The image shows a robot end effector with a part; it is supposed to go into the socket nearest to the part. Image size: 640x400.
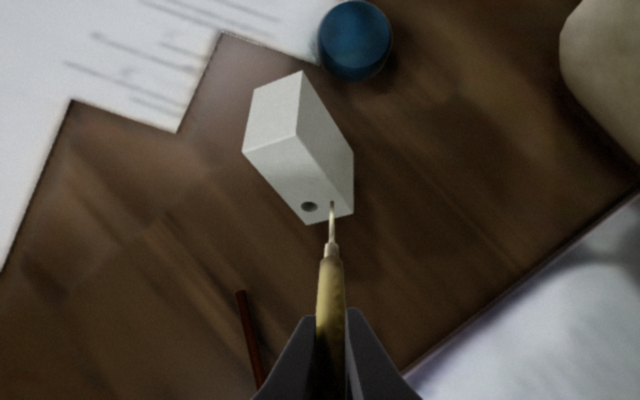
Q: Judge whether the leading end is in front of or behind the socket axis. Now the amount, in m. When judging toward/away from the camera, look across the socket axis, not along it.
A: 0.0053 m in front

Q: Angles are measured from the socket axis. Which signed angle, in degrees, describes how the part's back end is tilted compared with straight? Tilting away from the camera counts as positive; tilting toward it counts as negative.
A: +2°

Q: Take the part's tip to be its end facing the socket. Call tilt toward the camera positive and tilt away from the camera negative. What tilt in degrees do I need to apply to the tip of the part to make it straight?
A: -2°
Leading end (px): (332, 200)
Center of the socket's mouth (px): (309, 206)
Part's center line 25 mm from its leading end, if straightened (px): (329, 270)

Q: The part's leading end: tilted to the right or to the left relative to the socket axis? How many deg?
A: 1 degree left

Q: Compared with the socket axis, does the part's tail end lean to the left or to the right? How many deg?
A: 1 degree right

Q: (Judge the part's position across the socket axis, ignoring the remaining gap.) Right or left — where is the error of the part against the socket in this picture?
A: Right
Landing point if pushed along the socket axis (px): (332, 198)
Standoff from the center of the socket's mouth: 0.0009 m
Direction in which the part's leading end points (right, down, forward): [0.02, -0.81, 0.59]
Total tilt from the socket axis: 2 degrees
